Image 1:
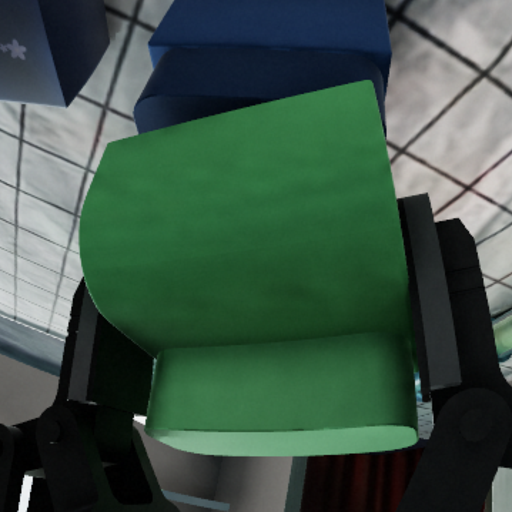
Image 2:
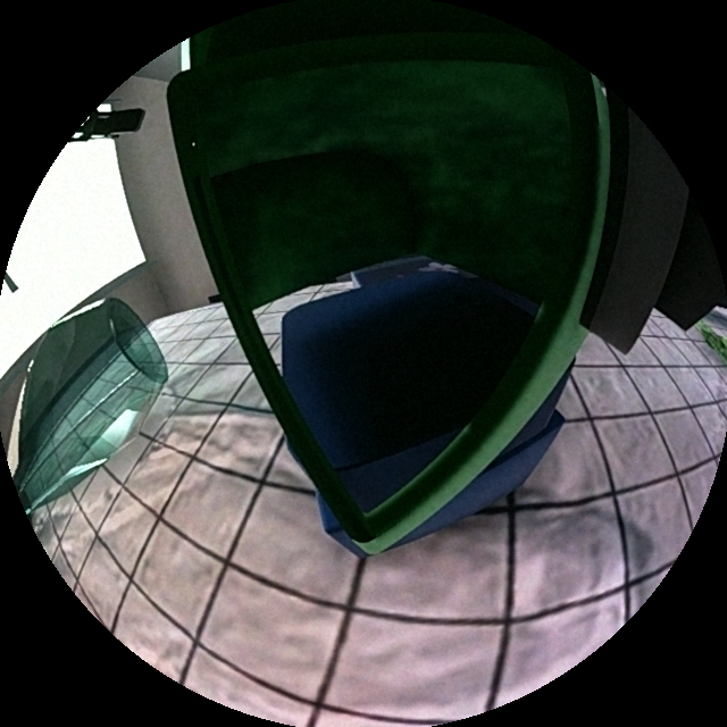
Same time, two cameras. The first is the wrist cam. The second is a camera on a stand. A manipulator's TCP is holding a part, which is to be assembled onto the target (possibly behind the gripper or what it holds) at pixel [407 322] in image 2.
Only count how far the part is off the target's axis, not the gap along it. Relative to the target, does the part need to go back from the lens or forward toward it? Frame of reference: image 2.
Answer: Back from the lens, 3.8 mm.

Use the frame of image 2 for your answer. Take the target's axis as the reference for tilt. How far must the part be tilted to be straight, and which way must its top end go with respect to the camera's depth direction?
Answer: 4 degrees, top end away from the camera

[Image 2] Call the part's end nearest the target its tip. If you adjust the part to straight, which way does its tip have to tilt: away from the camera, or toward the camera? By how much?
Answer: Toward the camera, 4 degrees

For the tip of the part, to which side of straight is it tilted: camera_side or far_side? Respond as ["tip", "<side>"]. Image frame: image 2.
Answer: ["tip", "far_side"]

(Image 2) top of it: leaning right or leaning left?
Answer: right

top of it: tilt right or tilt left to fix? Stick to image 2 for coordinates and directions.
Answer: left

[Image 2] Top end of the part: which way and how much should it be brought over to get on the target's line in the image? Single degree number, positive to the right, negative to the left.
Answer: -4°

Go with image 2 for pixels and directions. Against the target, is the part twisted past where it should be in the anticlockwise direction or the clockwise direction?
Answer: anticlockwise

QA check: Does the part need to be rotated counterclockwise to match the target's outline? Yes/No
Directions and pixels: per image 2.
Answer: No

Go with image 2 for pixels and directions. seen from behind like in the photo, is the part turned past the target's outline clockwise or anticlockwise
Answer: anticlockwise
